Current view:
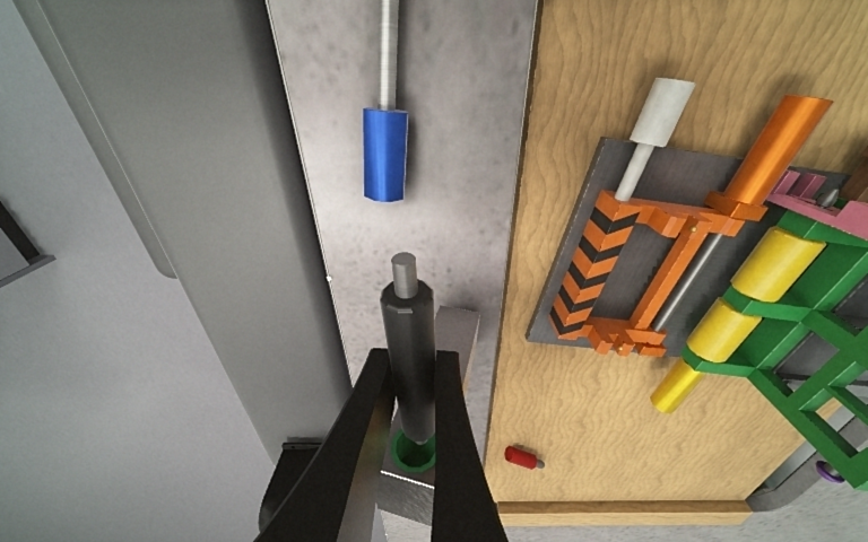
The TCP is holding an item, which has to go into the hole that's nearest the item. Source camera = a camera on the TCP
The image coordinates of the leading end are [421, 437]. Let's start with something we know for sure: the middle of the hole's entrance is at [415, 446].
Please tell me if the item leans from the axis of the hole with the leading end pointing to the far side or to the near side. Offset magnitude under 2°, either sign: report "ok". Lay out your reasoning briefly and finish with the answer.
Leading end at [421, 437]
50 mm back along its center line: [413, 364]
If it were straight, that would be at [422, 351]
The difference has a component of 12.1 px to the near side
At about 2.31 px/mm, that's 12.1 / 2.31 = 5.2 mm
Its tail end leans asin(5.2 / 50) = 6° that way, so its leading end points to the far side
So: Far side
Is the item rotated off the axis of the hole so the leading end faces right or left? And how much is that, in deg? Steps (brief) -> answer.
Leading end at [421, 437]
50 mm back along its center line: [413, 364]
If it were straight, that would be at [422, 351]
The difference has a component of 8.3 px left
At about 3.06 px/mm, that's 8.3 / 3.06 = 2.7 mm
Its tail end leans asin(2.7 / 50) = 3° that way, so its leading end points right
So: Right, 3°
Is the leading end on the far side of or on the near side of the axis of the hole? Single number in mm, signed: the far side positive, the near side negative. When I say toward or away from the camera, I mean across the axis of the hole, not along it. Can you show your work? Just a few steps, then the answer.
Leading end at [421, 437], hole at [415, 446]
Gap along the axis ≈ 8.0 mm
Pushed straight in, it lands at [420, 448]
Its miss has a component of 1.5 px to the near side
Scale that way ≈ 2.3 px/mm
Offset = 1.5 / 2.3 = 0.7 mm
So: -0.7
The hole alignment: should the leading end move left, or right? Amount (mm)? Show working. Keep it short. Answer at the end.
Leading end at [421, 437], hole at [415, 446]
Gap along the axis ≈ 8.0 mm
Pushed straight in, it lands at [420, 448]
Its miss has a component of 5.3 px right
Scale that way ≈ 2.33 px/mm
Offset = 5.3 / 2.33 = 2.3 mm
So: Left, 2.3 mm
